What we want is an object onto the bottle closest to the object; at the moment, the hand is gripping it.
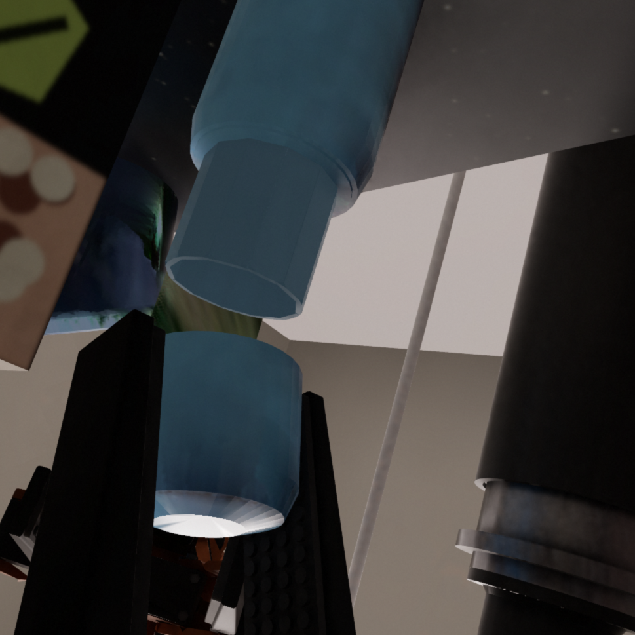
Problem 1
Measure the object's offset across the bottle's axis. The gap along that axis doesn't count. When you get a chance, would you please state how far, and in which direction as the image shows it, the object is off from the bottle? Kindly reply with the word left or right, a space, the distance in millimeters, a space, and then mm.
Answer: right 1.7 mm
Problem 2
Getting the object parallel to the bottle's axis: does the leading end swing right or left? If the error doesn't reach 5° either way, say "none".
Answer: right
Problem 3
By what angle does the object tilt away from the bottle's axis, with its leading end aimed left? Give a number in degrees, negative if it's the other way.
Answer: 12
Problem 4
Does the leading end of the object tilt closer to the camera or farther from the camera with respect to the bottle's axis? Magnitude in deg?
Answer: 15° farther
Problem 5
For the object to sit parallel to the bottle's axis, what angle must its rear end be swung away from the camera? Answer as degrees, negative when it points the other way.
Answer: 15
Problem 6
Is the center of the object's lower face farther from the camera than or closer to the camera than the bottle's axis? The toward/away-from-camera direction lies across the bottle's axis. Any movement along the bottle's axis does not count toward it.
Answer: closer
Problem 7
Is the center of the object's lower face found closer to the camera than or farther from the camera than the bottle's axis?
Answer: closer
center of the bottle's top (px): (233, 290)
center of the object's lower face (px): (212, 374)
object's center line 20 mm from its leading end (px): (204, 464)
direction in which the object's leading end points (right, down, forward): [0.07, -0.87, 0.48]
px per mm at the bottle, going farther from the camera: 1.4
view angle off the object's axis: 65°
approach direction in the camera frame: [0.31, -0.92, 0.25]
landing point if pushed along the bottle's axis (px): (241, 290)
